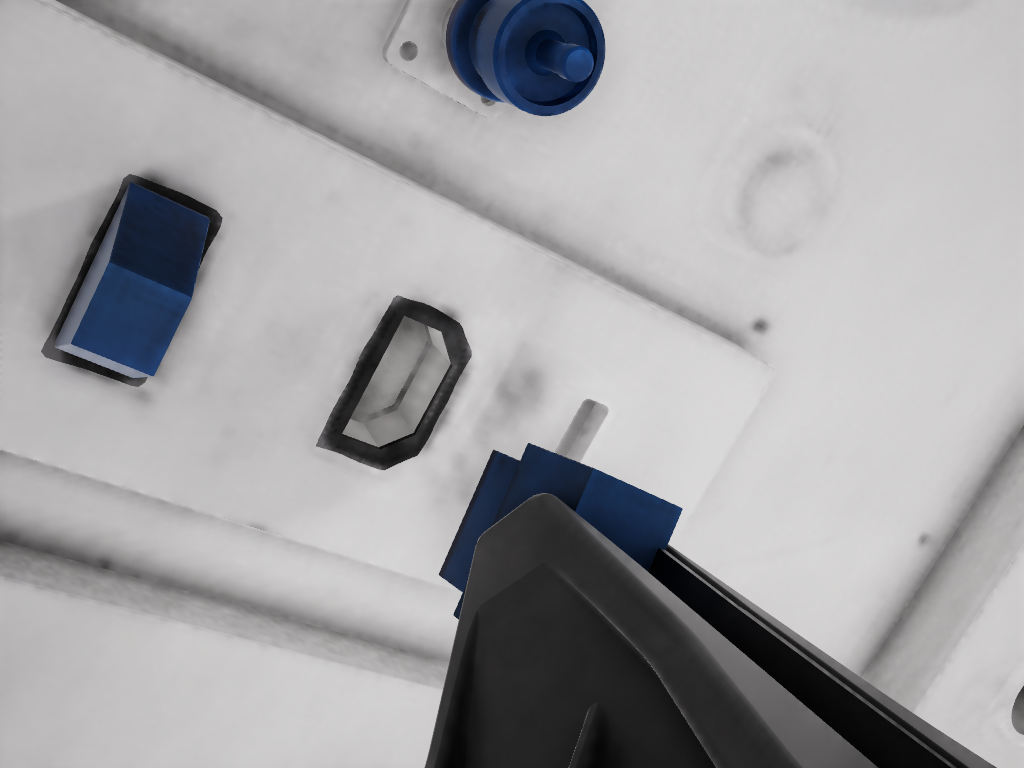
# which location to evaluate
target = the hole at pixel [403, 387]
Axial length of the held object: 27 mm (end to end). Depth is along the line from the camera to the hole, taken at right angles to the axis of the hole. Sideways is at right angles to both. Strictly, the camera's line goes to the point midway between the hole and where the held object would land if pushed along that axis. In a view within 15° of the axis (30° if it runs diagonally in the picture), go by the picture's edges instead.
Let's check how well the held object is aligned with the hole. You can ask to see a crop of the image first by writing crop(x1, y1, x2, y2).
crop(240, 250, 730, 740)
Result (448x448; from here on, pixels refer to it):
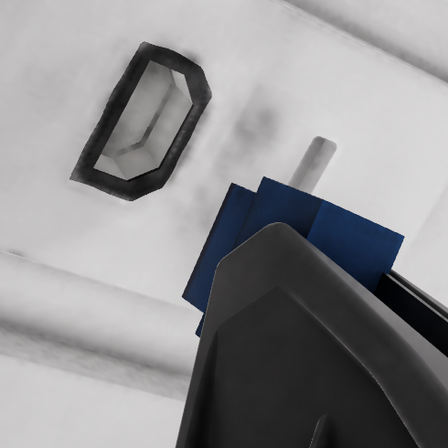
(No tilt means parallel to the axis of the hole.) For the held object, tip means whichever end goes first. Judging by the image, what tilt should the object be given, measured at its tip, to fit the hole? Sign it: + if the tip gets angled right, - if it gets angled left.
11°
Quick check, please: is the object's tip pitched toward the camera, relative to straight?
No
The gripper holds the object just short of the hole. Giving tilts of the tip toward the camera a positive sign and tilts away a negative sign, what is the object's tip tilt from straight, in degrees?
-10°
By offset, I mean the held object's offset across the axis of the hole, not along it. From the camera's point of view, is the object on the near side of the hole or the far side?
The far side.
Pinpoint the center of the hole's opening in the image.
[149, 126]
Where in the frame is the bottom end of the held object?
[230, 249]
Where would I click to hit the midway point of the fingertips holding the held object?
[297, 259]
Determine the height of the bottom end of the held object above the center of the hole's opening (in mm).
21
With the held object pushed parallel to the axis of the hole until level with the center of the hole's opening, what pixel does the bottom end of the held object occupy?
[181, 182]
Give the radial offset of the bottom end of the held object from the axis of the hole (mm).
11
